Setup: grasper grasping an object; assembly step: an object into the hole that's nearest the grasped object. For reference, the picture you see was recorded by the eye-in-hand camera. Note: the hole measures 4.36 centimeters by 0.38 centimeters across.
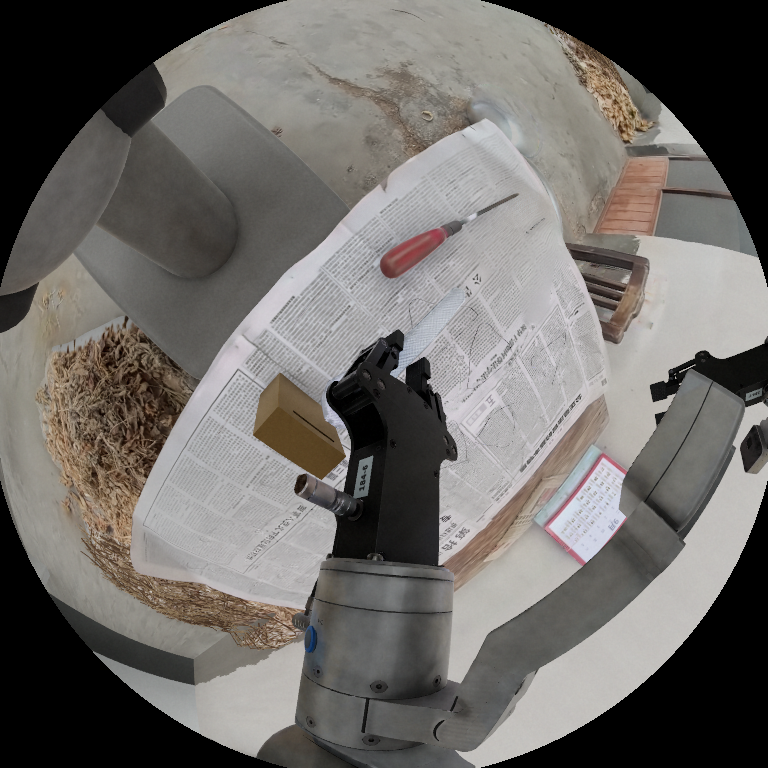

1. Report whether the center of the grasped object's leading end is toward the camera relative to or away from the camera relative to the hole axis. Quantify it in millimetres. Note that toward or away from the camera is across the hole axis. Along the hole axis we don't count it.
Unclear from this view: somewhere between 0.0 mm and 11.0 mm away. I'd look again from closer, or from another side.

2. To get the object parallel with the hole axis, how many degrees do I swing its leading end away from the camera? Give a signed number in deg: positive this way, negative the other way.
-5.9

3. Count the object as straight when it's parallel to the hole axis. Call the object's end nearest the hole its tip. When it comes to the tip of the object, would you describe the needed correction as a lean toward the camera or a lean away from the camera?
Toward

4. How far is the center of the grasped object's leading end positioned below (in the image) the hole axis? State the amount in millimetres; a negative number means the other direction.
+7.5

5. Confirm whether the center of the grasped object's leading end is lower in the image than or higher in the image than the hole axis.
lower

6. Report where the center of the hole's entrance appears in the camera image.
(314,427)

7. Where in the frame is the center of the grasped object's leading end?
(330,424)

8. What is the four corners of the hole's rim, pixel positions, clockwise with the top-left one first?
(292,409), (333,440), (334,443), (293,412)

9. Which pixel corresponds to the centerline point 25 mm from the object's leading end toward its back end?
(352,402)

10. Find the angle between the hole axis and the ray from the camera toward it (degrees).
72.3 degrees

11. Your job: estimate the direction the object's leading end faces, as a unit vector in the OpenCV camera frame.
[-0.71, 0.70, 0.12]

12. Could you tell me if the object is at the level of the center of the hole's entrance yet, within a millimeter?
no

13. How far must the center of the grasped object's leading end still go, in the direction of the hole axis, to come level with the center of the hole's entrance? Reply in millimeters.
9.3 mm

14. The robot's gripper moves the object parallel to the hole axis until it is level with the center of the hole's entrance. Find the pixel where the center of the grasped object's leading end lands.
(323,432)

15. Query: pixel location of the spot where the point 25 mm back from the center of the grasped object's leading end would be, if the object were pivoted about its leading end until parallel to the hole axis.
(352,402)
